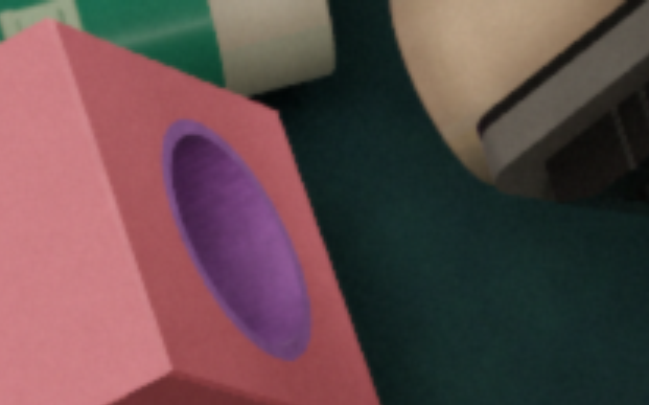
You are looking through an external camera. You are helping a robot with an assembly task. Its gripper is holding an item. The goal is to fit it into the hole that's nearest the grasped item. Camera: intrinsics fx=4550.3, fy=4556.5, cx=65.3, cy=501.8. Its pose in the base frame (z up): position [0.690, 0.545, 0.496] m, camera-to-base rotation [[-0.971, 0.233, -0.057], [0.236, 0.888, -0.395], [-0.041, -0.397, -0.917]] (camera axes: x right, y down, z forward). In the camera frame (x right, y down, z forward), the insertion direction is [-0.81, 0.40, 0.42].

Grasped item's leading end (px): (448, 79)
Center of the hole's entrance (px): (237, 239)
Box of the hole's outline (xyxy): [171, 133, 302, 345]
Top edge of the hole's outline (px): (184, 135)
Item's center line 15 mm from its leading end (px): (570, 19)
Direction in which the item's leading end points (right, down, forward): [-0.83, 0.39, 0.40]
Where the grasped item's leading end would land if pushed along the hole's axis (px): (216, 201)
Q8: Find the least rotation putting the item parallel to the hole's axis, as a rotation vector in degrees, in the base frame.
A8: [0, 2, 0]
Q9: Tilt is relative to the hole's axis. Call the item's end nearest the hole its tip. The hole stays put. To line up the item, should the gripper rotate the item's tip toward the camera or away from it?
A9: Rotate the tip 2° away from the camera.
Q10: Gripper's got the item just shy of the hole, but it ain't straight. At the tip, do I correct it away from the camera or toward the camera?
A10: Away
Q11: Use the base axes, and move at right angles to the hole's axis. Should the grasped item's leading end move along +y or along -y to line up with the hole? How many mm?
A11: +y, 3.9 mm
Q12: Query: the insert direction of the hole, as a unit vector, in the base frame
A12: [0.86, 0.00, -0.52]
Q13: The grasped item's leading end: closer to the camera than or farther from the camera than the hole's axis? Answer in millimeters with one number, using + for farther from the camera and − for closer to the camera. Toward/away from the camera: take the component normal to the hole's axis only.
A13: -0.6
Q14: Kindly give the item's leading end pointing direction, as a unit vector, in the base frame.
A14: [0.87, -0.01, -0.48]
